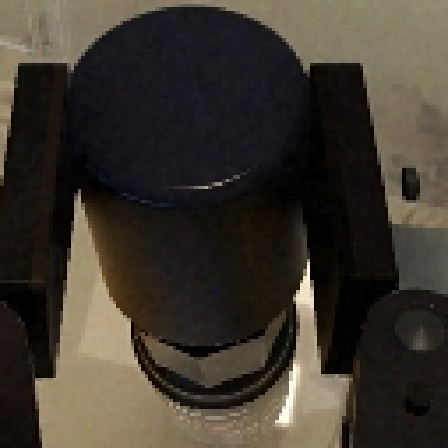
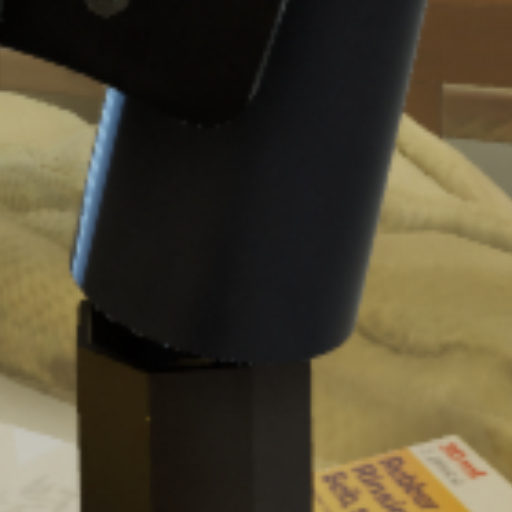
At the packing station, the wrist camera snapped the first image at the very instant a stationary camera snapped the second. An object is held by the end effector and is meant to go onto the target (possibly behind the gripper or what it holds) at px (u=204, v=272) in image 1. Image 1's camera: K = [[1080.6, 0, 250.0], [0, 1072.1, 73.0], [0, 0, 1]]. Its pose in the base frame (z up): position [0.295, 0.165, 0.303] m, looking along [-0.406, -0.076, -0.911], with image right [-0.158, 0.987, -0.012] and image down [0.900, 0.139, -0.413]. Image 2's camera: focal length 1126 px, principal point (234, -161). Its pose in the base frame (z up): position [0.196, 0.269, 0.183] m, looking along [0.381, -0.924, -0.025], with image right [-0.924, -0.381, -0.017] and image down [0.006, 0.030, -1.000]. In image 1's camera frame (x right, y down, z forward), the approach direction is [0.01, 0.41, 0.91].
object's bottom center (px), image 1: (204, 249)
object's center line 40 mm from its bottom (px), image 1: (187, 109)
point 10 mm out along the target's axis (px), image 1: (201, 257)
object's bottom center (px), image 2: (212, 282)
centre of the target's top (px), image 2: (190, 314)
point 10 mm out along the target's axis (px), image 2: (188, 231)
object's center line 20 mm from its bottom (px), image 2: (248, 120)
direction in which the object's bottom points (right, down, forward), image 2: [-0.21, 0.98, 0.06]
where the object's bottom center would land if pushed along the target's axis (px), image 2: (213, 317)
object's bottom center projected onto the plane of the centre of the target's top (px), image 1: (206, 255)
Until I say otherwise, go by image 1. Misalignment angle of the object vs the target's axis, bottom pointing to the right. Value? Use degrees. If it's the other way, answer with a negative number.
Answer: 1
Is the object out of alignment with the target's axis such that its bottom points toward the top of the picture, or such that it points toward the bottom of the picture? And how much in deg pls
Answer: down, 13°
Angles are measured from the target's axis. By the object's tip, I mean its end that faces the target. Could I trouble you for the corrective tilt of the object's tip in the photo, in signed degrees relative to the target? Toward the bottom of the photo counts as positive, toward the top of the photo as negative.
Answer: -13°
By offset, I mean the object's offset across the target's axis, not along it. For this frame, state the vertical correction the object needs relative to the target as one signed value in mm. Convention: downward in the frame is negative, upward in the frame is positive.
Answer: -3.0 mm
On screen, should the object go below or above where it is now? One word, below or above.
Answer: below
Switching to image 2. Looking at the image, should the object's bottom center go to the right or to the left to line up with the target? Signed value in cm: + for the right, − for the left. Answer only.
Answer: -0.28
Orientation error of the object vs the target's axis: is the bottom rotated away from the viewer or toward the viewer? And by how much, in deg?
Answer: away, 3°
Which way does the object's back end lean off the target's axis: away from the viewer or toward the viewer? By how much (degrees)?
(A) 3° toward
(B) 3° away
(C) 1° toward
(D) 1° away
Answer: A
